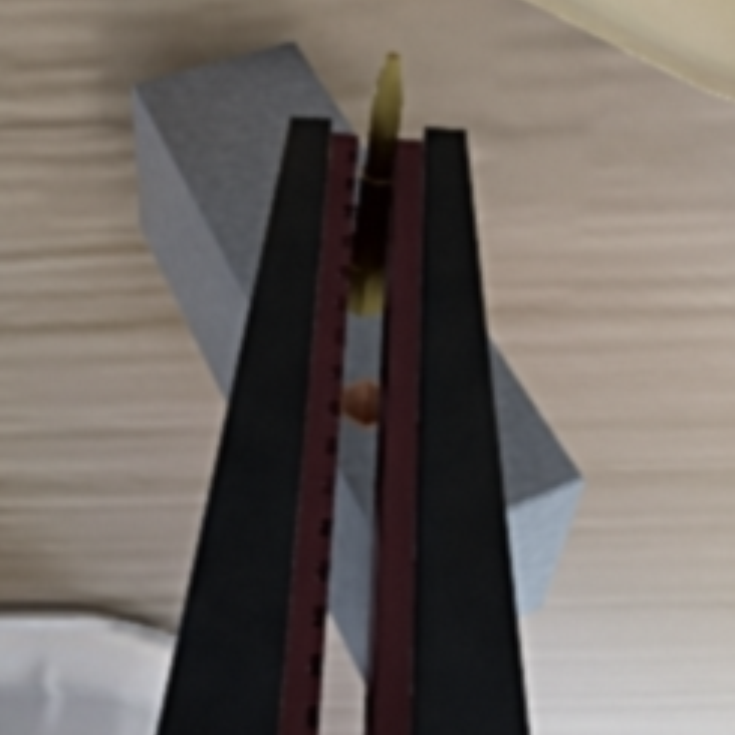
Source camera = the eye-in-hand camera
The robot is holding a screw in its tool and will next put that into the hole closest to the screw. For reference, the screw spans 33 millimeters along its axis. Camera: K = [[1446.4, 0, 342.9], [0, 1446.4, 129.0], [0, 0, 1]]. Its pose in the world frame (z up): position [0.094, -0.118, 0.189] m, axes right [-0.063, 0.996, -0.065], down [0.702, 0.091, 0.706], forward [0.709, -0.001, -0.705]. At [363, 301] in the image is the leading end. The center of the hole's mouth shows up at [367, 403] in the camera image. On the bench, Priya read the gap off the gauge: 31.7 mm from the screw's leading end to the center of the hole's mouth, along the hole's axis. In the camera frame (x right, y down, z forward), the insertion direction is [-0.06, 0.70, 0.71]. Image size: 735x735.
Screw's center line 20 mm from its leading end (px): [380, 158]
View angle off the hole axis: 34 deg
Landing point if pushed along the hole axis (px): [346, 446]
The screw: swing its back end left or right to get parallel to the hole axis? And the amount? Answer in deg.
0 deg
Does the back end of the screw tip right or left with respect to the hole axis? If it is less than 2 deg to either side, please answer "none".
none
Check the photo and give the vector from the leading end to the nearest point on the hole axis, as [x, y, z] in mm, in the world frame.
[0.0, 2.5, -7.2]
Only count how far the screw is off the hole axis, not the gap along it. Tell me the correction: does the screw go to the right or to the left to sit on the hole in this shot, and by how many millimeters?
To the right, 2.1 millimeters
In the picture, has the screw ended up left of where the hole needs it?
Yes
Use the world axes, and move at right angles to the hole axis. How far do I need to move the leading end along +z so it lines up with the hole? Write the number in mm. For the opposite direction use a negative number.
-7.2
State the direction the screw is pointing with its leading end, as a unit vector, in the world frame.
[0.96, -0.01, 0.28]
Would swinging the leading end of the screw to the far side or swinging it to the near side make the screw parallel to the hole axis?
Far side
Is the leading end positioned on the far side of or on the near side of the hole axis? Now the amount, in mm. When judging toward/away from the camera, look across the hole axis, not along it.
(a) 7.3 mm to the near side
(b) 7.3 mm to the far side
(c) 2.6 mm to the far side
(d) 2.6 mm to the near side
a
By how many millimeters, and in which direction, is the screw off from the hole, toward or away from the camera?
7.3 mm toward the camera
